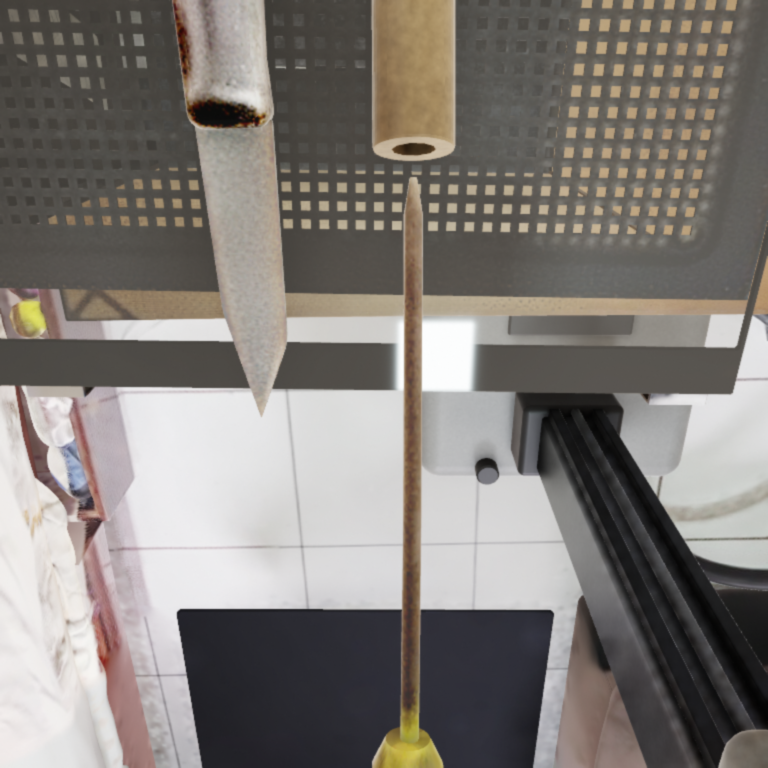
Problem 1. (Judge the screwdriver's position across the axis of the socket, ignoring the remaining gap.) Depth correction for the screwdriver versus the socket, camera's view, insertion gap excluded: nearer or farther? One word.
farther
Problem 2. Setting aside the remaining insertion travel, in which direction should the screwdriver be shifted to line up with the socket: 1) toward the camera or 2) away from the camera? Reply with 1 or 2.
2
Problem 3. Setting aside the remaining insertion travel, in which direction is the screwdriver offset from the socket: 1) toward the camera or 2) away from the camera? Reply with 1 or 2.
1
